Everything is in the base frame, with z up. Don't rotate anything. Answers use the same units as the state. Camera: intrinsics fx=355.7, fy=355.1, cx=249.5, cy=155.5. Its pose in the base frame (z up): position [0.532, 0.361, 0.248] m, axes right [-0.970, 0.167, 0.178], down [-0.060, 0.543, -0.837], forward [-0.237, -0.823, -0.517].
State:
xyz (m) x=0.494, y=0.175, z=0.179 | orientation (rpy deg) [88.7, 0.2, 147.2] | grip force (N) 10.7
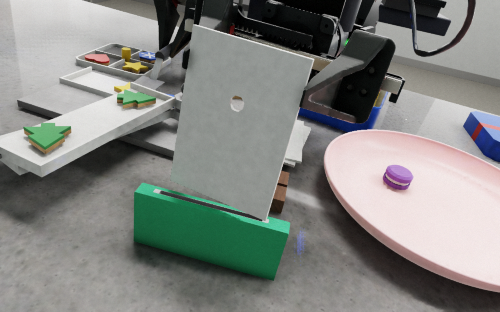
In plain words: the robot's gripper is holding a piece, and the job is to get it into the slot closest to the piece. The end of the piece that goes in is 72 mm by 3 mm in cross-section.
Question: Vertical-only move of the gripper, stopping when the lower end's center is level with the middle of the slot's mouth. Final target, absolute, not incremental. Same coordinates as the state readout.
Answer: x=0.494, y=0.175, z=0.172
